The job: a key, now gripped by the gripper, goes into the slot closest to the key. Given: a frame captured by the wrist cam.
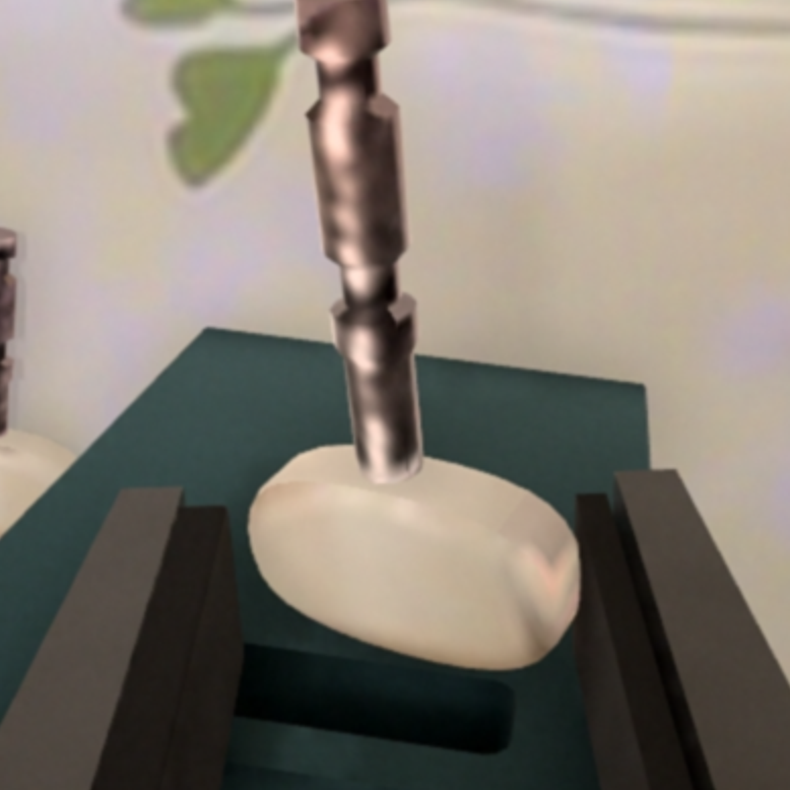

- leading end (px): (421, 635)
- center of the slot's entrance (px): (329, 691)
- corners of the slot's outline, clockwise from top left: (169, 631), (518, 684), (509, 758), (127, 699)
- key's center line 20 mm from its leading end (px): (393, 385)
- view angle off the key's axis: 51 deg
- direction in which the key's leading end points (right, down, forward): [0.08, 0.87, 0.48]
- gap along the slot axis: 3 mm
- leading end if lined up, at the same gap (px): (332, 652)
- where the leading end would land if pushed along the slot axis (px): (417, 673)

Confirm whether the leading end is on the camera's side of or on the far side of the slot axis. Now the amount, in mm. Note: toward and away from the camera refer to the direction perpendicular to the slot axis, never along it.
3 mm to the far side

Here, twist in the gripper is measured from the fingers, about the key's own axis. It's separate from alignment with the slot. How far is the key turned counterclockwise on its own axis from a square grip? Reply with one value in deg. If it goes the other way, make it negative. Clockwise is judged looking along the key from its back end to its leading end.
-29

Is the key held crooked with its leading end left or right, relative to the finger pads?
right

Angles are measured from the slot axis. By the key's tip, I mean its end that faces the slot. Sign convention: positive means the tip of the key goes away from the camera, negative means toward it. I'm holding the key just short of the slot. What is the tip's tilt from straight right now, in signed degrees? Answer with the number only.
7

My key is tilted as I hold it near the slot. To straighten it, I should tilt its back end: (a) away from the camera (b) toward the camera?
a

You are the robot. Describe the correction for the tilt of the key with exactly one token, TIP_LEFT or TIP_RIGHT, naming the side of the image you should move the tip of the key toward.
TIP_LEFT

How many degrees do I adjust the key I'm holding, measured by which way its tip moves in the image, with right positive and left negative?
-10°

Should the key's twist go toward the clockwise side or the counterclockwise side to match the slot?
counterclockwise

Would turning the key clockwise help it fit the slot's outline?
No.
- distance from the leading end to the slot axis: 7 mm
